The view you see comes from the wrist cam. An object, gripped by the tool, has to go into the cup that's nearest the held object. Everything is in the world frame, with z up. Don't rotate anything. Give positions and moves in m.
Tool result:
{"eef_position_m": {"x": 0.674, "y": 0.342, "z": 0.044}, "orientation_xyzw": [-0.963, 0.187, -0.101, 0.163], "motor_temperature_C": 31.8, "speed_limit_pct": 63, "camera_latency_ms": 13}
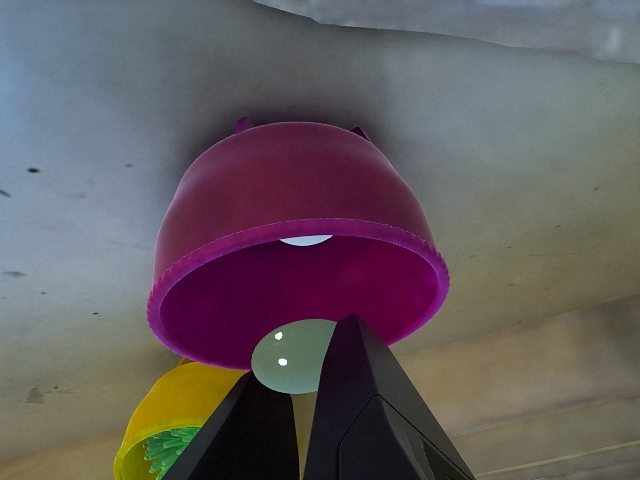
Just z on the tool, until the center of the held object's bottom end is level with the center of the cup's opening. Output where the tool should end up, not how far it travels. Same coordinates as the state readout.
{"x": 0.674, "y": 0.342, "z": 0.038}
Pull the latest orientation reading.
[-0.963, 0.187, -0.101, 0.163]
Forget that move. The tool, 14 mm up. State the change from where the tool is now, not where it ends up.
{"x": 0.000, "y": 0.000, "z": 0.014}
